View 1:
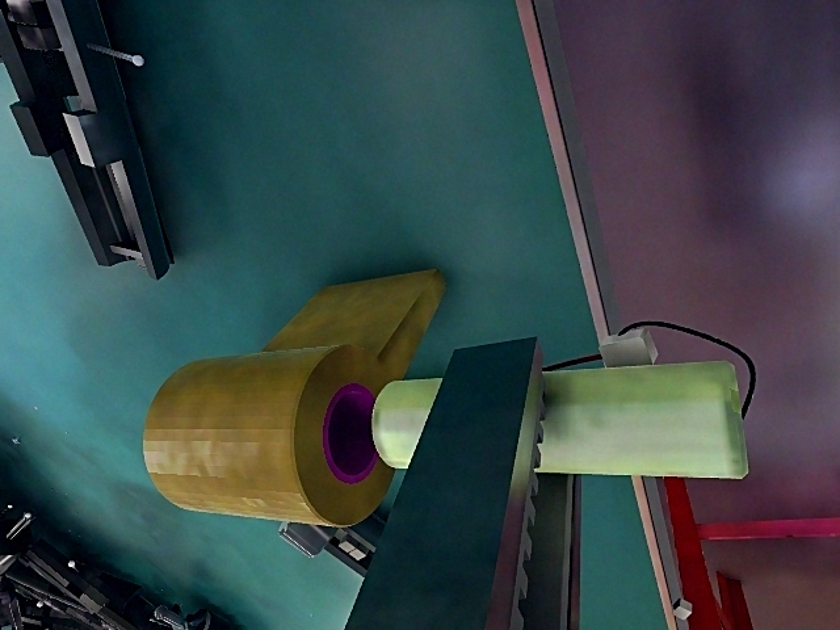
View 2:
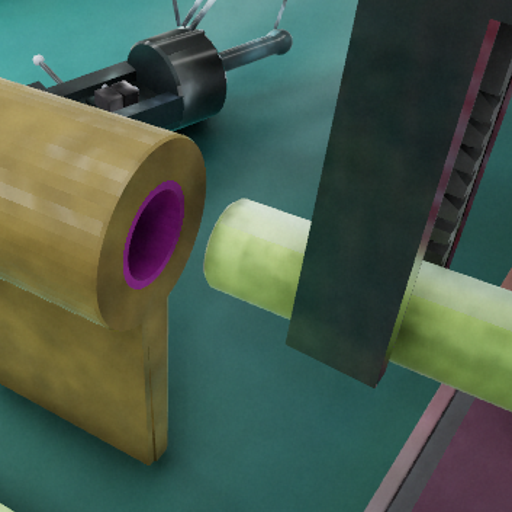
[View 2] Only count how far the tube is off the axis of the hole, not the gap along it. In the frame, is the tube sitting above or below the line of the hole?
Above

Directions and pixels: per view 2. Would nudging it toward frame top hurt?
Yes

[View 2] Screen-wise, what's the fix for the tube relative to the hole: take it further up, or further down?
Take it further down on the screen.

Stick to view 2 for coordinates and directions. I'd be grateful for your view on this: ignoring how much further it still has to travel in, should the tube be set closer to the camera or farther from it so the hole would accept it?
closer
